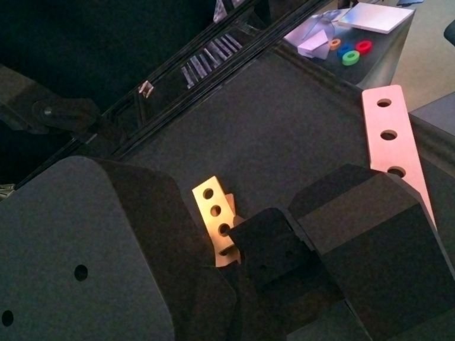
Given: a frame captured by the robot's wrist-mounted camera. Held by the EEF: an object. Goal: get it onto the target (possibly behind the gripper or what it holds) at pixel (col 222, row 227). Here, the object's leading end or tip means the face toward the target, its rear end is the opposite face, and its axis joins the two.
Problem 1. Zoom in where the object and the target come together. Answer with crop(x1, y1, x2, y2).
crop(120, 140, 310, 330)
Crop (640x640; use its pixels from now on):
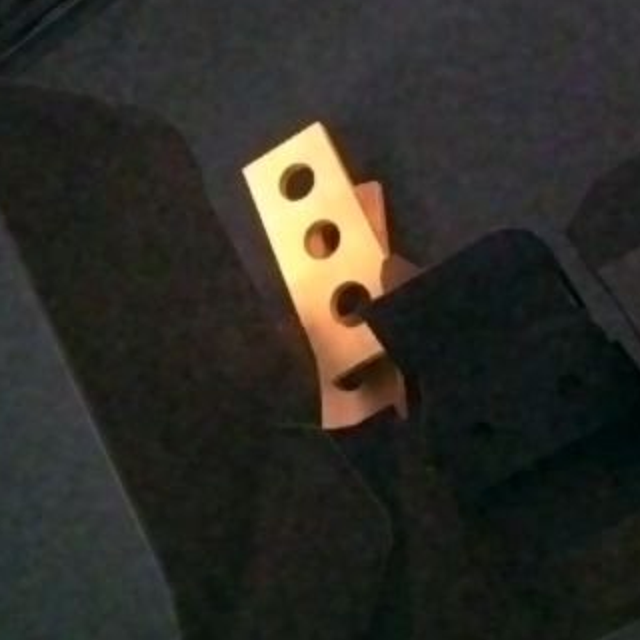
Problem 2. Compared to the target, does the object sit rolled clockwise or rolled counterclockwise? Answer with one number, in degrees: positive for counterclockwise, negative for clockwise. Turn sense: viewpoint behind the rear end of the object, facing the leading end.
19
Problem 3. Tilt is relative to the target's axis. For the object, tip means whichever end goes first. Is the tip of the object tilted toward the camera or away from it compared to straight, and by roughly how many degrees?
Away from the camera, 6°
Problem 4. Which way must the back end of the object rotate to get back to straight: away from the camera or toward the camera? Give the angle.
Away from the camera, 6°
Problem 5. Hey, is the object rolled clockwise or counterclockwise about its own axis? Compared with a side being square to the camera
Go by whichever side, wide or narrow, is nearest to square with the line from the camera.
clockwise
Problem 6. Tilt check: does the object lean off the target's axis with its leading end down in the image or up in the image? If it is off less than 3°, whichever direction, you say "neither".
neither
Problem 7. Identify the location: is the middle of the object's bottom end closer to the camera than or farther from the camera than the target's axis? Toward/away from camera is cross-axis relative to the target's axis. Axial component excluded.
farther
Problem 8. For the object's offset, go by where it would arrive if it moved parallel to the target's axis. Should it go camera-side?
Yes.
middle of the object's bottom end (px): [327, 243]
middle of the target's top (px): [343, 296]
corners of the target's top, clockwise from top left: [297, 200], [376, 178], [403, 420], [305, 432]
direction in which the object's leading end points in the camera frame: [0.35, 0.41, 0.84]
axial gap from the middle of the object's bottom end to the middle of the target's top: 15.3 mm
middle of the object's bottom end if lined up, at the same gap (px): [319, 286]
